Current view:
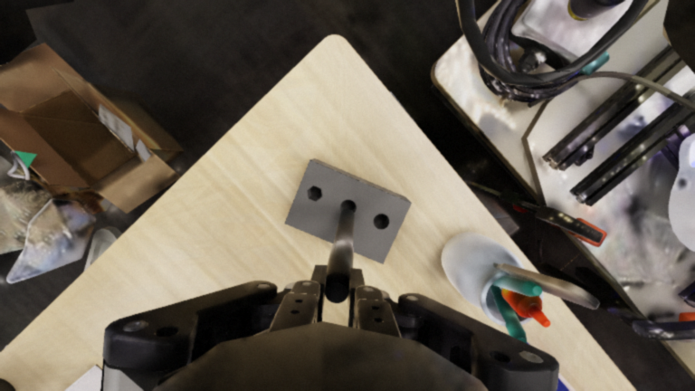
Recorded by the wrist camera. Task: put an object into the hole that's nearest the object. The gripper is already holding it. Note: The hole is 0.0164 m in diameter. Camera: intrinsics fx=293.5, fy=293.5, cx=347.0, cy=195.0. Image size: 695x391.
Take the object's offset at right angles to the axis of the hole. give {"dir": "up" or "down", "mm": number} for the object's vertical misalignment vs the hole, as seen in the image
{"dir": "down", "mm": 7.1}

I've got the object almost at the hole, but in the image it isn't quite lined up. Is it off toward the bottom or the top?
bottom

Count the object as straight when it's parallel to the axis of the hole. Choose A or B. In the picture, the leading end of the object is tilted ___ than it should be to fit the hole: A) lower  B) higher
B

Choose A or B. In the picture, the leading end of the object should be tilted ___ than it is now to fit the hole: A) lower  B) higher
A
